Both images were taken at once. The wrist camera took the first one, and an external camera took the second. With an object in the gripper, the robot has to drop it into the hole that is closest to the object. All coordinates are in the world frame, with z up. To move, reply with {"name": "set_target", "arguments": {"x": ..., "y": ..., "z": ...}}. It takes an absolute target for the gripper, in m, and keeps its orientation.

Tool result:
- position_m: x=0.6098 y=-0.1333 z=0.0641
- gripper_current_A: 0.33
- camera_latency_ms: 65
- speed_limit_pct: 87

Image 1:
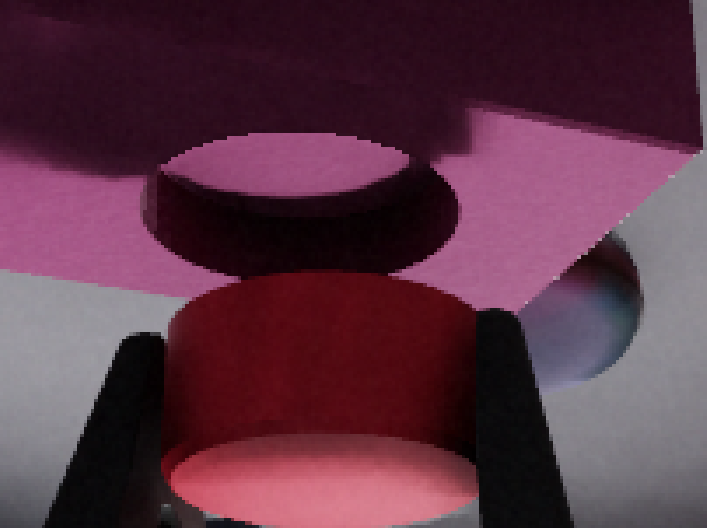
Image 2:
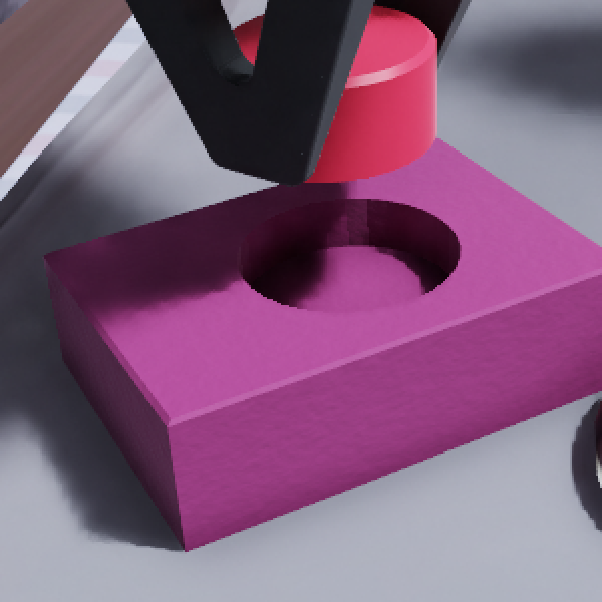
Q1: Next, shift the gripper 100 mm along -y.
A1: {"name": "set_target", "arguments": {"x": 0.6098, "y": -0.2333, "z": 0.0641}}
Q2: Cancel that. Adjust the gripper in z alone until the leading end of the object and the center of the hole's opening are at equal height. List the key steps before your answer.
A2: Now at x=0.6098 y=-0.1333 z=0.0641
Move by x=0.0000 y=0.0000 z=-0.0159
x: 0.6098 + 0.0000 = 0.6098
y: -0.1333 + 0.0000 = -0.1333
z: 0.0641 - 0.0159 = 0.0482
So: {"name": "set_target", "arguments": {"x": 0.6098, "y": -0.1333, "z": 0.0482}}
